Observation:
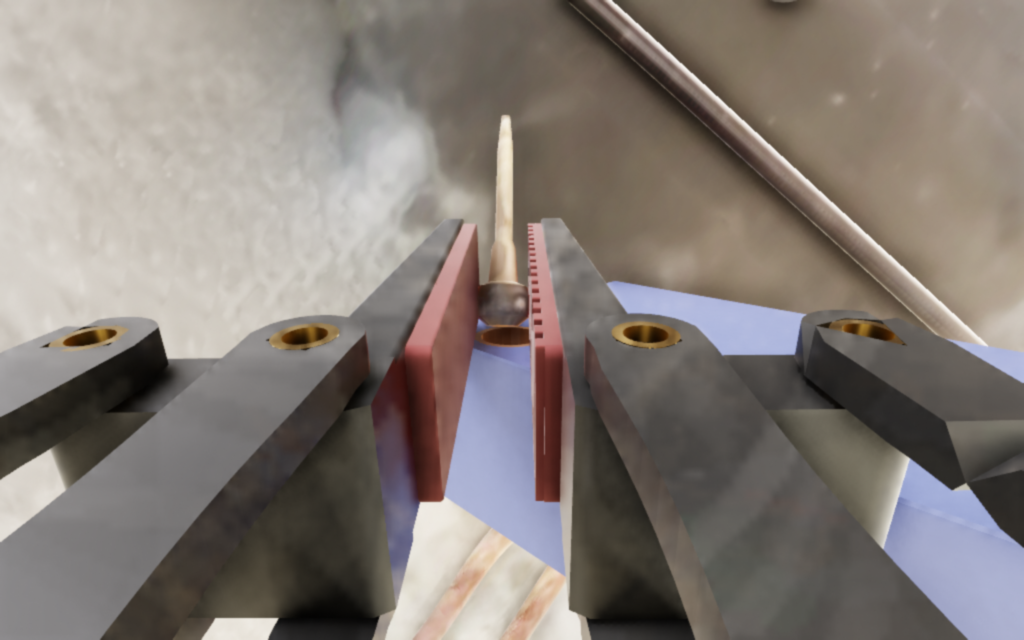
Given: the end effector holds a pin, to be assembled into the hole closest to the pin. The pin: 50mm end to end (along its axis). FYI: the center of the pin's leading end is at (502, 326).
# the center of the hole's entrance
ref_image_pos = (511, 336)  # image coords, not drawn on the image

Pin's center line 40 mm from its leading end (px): (505, 155)
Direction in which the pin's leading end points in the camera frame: [-0.02, 1.00, -0.06]
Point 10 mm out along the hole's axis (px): (510, 293)
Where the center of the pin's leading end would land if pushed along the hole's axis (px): (502, 335)

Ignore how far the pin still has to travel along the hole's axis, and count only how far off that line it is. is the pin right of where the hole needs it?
no

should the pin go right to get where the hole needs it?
yes

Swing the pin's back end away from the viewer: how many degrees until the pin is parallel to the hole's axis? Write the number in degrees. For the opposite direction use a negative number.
-20

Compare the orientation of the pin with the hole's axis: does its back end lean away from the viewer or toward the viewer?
Away

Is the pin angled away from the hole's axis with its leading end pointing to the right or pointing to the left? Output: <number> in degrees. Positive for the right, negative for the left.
-1
